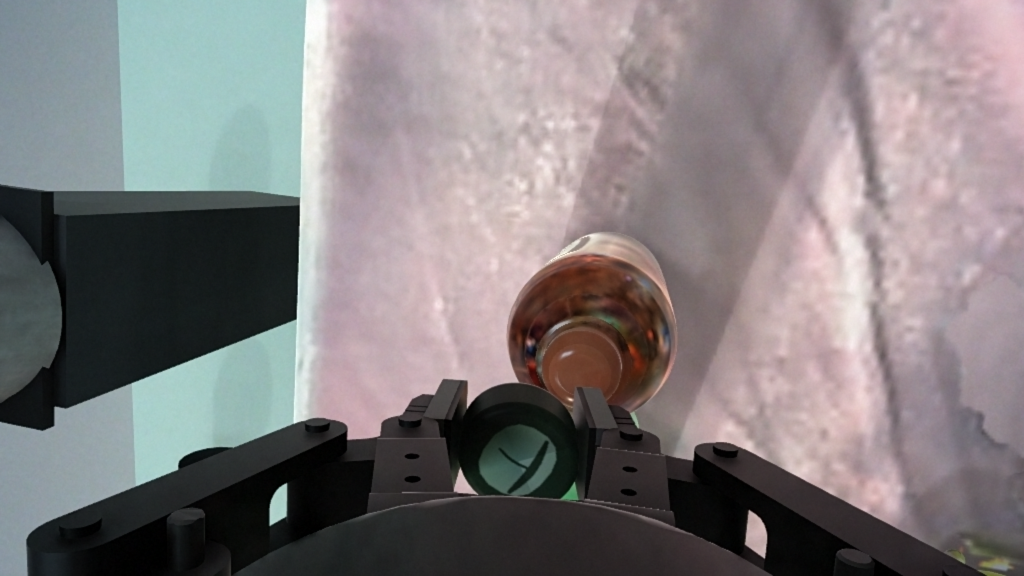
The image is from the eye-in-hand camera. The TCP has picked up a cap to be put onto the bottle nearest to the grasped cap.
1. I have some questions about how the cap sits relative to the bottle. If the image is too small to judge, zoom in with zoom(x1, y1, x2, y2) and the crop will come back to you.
zoom(370, 220, 640, 490)
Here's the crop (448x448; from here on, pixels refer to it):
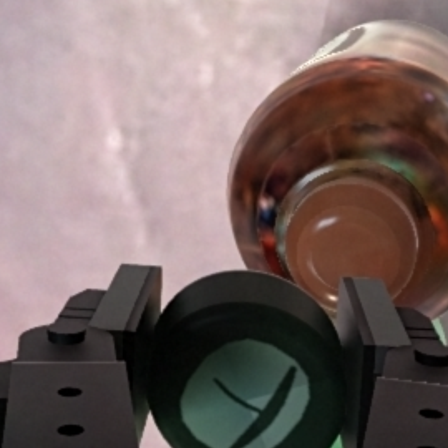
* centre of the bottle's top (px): (347, 257)
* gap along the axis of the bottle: 36.4 mm

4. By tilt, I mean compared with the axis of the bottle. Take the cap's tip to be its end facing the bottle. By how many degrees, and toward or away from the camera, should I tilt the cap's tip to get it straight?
2.7 degrees, away from the camera.

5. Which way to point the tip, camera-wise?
Away from the camera.
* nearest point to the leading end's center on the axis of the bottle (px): (330, 320)

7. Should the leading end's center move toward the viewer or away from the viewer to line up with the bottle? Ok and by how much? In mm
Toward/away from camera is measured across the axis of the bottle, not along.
toward, 10.1 mm

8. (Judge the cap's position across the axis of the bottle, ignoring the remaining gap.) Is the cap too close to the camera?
No.
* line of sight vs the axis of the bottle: 16.7 degrees
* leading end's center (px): (246, 351)
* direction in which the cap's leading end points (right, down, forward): [0.04, -0.24, 0.97]
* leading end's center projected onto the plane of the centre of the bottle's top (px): (277, 283)
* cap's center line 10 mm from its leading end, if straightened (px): (235, 374)
